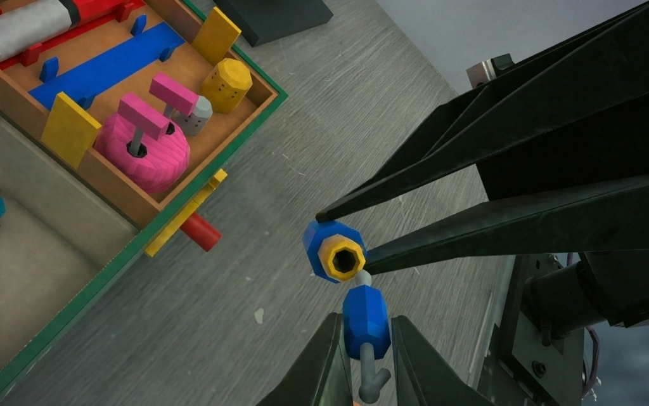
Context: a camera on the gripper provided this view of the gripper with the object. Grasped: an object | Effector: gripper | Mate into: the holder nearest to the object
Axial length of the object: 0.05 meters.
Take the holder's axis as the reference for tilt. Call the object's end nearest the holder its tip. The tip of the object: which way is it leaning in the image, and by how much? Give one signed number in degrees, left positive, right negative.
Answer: -7°

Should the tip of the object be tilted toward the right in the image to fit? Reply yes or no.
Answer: no

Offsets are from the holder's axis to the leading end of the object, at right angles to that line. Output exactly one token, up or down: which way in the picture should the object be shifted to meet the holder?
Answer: up

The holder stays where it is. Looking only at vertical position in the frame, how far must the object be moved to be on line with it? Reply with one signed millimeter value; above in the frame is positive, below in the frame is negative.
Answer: +2.5 mm

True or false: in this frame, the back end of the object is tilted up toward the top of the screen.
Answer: False

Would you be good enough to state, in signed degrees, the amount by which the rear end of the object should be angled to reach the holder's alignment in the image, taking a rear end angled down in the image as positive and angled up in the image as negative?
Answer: -14°

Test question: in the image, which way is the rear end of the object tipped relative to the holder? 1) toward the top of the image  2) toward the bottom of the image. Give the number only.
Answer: 2

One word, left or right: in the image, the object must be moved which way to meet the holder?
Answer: left

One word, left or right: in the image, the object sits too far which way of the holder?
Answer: right

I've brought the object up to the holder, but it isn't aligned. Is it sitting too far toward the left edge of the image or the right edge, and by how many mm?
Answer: The right edge, 4.4 mm
